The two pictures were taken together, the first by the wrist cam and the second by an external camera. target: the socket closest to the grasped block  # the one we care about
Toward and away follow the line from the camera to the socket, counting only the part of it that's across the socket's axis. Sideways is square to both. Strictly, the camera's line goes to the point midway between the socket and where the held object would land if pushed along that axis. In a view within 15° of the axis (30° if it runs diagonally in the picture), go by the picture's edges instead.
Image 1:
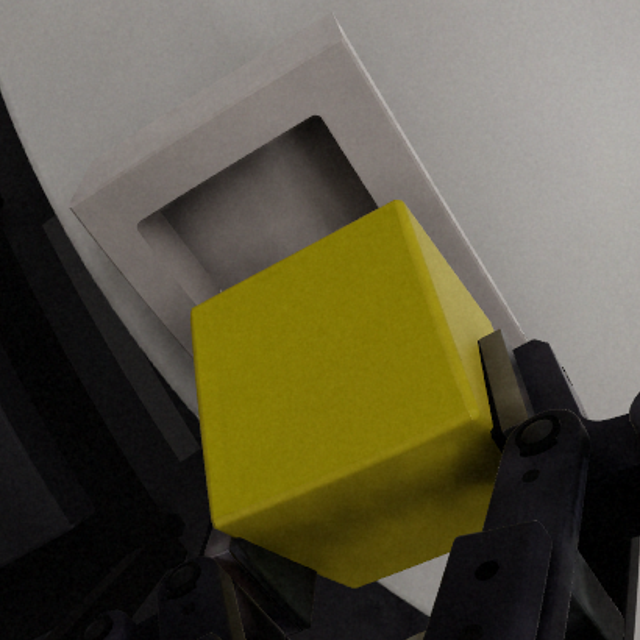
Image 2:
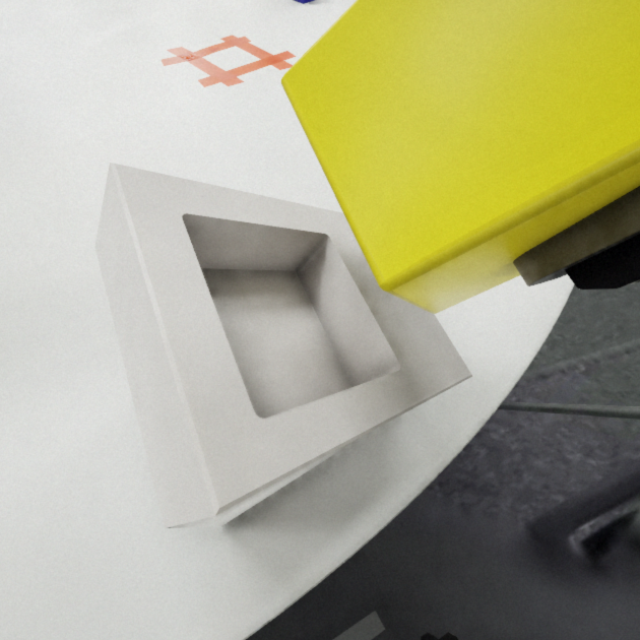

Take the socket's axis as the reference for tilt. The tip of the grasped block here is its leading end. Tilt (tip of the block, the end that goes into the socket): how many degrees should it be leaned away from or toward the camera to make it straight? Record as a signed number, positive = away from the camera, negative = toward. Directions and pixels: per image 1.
18.4°
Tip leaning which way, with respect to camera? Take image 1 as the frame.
Toward the camera.
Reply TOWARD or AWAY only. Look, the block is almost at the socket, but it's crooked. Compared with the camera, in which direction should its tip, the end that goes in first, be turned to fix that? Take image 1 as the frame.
AWAY
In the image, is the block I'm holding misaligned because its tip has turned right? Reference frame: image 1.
No
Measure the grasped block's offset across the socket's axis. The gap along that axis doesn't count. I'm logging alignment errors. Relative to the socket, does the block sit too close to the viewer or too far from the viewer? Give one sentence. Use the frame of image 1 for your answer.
It sits too far from the viewer.
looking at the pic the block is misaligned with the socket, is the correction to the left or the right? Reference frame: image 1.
to the left
